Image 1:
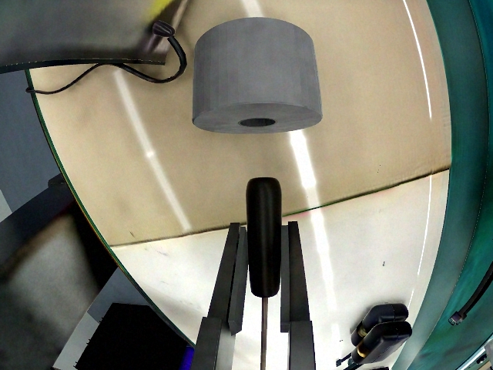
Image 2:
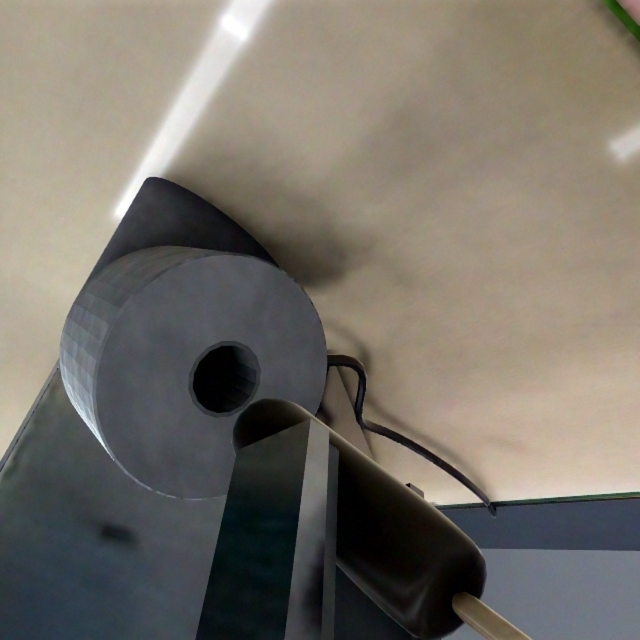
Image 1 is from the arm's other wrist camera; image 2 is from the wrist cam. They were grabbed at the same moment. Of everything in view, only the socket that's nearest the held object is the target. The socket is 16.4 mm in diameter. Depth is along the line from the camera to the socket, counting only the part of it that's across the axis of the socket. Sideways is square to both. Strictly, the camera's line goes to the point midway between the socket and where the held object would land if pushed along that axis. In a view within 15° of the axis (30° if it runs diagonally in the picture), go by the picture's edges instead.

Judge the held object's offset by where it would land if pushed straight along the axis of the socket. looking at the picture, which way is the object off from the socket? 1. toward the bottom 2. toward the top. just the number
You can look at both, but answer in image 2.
1
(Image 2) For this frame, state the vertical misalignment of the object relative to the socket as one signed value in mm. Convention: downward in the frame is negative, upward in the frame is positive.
-5.1 mm
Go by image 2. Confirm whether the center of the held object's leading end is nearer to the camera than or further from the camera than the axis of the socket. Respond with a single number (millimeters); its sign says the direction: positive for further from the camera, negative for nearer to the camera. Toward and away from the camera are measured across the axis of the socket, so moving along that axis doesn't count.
-2.1
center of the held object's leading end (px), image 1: (263, 177)
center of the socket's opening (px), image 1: (257, 122)
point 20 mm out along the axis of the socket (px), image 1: (259, 165)
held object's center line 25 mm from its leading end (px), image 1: (264, 234)
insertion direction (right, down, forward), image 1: [-0.03, -1.00, -0.04]
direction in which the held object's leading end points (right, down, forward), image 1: [-0.02, -1.00, 0.04]
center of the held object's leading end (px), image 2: (260, 427)
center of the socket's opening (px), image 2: (225, 379)
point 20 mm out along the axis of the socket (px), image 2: (267, 402)
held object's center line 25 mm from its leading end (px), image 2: (327, 486)
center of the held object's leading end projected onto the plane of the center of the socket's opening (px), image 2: (207, 393)
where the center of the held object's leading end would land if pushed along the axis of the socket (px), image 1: (261, 119)
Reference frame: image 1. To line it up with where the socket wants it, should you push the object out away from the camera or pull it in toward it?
Push out
